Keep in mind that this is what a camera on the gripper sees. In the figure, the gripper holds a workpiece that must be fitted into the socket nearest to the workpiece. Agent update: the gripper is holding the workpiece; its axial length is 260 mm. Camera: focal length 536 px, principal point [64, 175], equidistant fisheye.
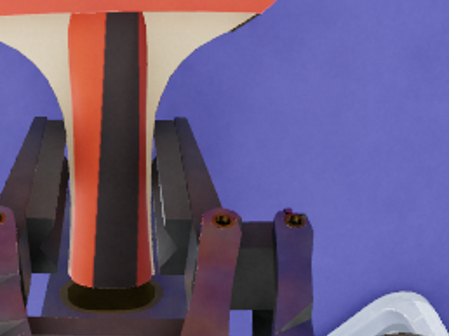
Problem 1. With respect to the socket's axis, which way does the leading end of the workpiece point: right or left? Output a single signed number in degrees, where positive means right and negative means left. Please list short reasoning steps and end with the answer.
Leading end at [111, 271]
50 mm back along its center line: [110, 159]
If it were straight, that would be at [107, 153]
The difference has a component of 2.5 px right
At about 2.77 px/mm, that's 2.5 / 2.77 = 0.9 mm
Its tail end leans asin(0.9 / 50) = 1° that way, so its leading end points left
=> -1
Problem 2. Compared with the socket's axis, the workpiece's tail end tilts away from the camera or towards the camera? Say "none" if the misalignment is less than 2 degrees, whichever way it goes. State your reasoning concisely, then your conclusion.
If it were straight, the workpiece would be seen about 58° from end-on
It's seen about 52° from end-on
Its tail end leans 58 - 52 = 6° towards the camera, so its leading end points away from the camera
=> Towards
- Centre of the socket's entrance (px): [111, 292]
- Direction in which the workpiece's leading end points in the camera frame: [0.05, 0.89, 0.46]
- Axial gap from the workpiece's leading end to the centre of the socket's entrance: 10.3 mm
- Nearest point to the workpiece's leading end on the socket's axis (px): [110, 271]
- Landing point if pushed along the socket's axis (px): [111, 292]
